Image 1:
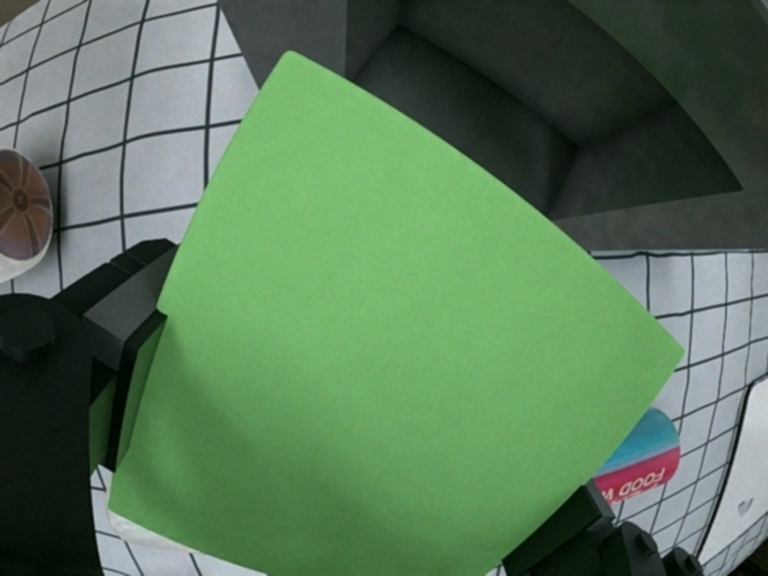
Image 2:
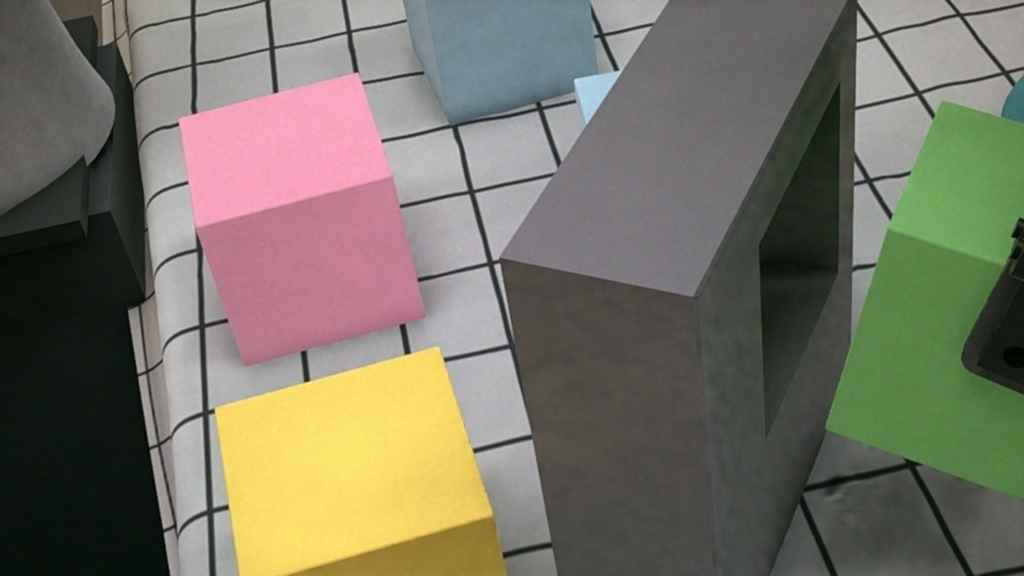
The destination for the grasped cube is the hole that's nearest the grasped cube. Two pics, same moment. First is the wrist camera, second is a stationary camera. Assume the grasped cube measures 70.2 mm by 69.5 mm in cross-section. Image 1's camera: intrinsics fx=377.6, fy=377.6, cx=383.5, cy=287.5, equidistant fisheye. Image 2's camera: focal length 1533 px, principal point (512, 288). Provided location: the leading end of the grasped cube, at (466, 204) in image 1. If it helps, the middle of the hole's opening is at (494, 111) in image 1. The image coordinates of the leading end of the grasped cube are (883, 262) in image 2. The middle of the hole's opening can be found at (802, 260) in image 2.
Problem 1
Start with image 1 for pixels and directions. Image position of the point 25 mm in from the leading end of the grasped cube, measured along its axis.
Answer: (399, 310)
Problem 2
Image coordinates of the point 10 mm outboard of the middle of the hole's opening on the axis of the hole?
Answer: (473, 146)
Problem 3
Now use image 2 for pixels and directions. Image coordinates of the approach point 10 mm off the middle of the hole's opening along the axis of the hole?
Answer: (837, 267)
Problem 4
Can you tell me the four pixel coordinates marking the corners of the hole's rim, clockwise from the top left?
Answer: (840, 80), (838, 273), (765, 440), (758, 245)
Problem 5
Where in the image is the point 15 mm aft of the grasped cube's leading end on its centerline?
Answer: (936, 280)
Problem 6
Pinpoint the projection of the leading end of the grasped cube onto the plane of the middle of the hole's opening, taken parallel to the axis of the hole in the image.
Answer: (807, 248)
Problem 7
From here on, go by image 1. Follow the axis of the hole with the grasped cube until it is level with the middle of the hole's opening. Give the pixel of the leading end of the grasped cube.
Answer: (513, 122)
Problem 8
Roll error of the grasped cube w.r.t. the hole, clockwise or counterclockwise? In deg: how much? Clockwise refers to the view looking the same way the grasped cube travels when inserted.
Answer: 8° clockwise
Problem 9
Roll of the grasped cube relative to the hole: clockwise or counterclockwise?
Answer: clockwise
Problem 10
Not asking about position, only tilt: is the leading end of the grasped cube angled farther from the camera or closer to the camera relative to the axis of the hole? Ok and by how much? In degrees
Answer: 11° closer
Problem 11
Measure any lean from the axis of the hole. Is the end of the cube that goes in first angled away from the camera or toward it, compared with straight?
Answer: toward
